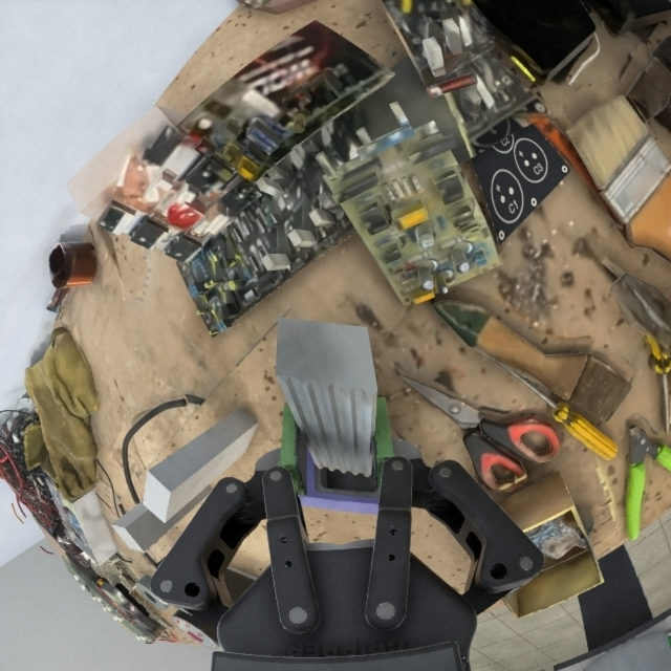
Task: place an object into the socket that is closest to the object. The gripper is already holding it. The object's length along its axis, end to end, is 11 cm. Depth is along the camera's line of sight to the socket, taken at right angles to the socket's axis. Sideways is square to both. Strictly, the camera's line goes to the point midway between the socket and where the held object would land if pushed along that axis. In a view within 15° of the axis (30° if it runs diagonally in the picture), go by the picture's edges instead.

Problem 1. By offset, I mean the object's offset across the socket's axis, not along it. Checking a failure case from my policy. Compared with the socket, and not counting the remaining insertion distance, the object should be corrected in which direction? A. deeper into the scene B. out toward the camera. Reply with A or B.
B

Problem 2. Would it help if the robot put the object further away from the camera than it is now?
No

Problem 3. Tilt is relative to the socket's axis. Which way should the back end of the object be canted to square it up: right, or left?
It should be canted left.

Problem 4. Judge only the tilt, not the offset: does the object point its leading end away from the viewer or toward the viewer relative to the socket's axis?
Away

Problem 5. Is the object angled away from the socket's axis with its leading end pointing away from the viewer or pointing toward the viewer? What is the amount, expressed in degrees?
Away, 15°

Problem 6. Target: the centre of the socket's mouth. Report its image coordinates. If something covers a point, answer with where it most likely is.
(346, 469)

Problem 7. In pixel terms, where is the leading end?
(341, 451)

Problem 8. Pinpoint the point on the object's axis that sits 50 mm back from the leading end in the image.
(335, 420)

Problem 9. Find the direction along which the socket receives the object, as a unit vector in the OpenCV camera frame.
[0.27, 0.73, 0.63]

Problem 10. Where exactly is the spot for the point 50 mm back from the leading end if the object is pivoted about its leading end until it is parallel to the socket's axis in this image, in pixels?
(316, 407)

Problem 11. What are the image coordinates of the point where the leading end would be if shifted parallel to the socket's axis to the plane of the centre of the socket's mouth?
(344, 456)
